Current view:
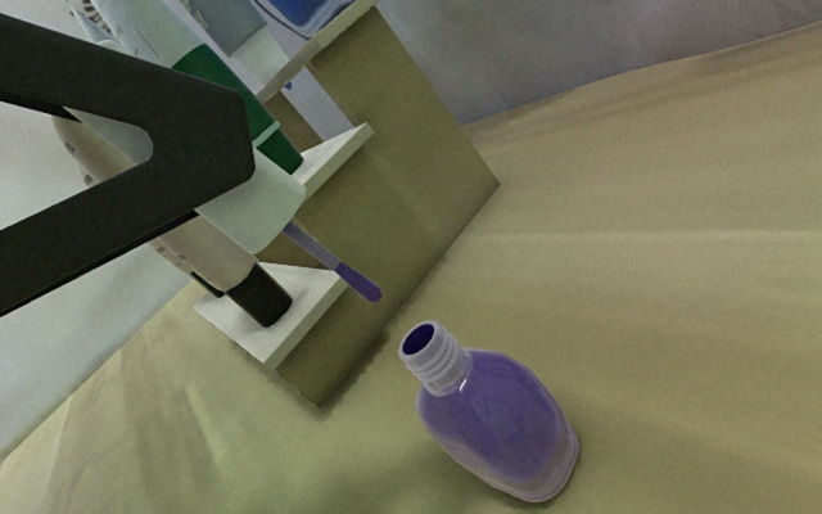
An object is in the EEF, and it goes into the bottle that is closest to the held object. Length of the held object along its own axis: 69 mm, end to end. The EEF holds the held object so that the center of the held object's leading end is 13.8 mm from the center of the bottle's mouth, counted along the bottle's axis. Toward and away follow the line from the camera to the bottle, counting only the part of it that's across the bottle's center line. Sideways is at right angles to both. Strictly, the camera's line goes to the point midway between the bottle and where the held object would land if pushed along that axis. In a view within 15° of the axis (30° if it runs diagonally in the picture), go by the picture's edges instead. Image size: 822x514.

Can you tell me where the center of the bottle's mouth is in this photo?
x=417, y=338
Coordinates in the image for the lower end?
x=378, y=297
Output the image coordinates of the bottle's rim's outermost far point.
x=411, y=331
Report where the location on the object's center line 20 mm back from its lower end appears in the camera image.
x=308, y=243
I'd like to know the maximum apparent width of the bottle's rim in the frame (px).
39 px
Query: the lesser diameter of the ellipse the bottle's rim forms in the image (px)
20 px
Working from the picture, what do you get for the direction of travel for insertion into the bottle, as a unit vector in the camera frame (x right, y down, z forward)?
[0.60, 0.70, 0.39]
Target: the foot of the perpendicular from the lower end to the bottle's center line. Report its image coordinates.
x=380, y=299
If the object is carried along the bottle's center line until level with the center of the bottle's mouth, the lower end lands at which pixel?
x=414, y=336
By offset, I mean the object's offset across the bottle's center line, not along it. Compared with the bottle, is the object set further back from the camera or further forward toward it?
Further back
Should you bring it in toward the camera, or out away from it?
In toward the camera
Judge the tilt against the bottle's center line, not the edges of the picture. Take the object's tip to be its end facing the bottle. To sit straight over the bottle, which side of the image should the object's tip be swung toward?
Left
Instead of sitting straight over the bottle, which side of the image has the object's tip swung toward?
Right
